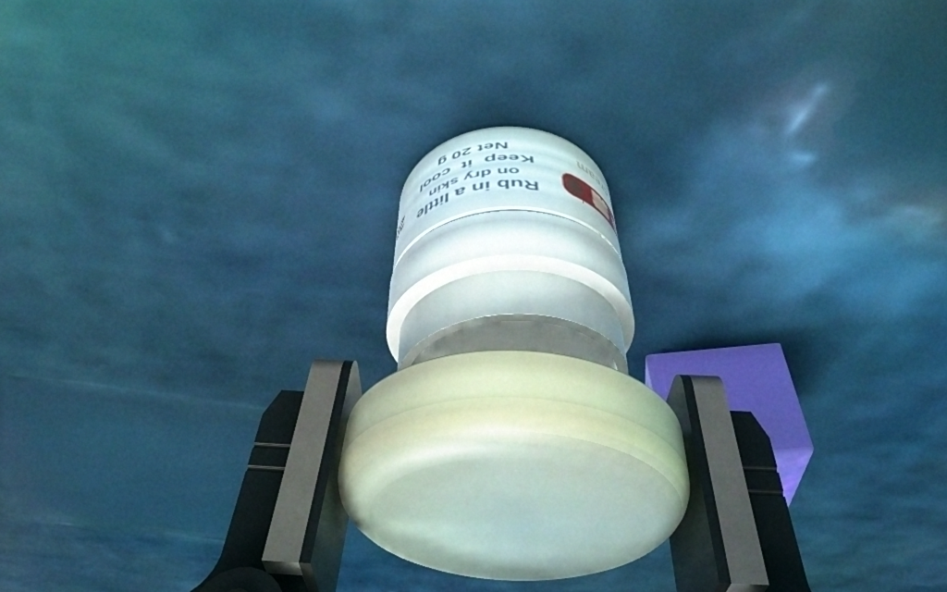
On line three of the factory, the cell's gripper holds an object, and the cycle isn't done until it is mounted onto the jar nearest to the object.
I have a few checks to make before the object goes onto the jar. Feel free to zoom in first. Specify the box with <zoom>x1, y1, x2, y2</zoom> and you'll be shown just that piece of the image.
<zoom>270, 22, 840, 592</zoom>
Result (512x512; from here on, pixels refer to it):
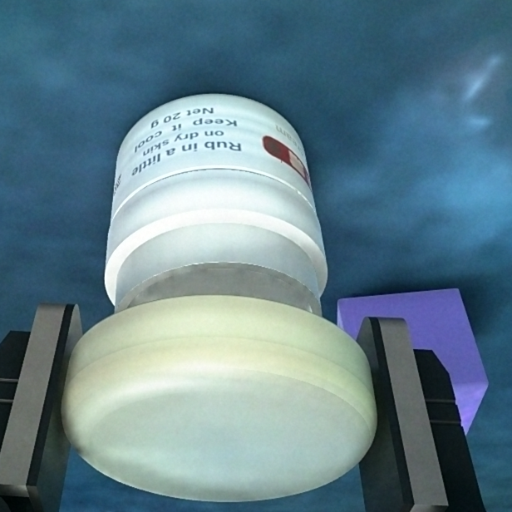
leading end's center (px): (217, 380)
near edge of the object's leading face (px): (213, 292)
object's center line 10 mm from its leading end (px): (216, 430)
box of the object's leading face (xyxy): [69, 292, 370, 443]
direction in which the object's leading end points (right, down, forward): [0.05, -0.76, 0.64]
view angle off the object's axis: 61°
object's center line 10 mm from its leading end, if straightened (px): (219, 431)
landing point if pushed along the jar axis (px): (214, 300)
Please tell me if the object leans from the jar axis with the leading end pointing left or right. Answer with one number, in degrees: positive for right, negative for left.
3
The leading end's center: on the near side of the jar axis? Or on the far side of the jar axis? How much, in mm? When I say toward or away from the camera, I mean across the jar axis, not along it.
9.4 mm to the near side
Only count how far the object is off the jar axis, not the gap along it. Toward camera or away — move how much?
9.4 mm away from the camera.
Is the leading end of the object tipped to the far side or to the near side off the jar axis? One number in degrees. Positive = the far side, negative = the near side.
1
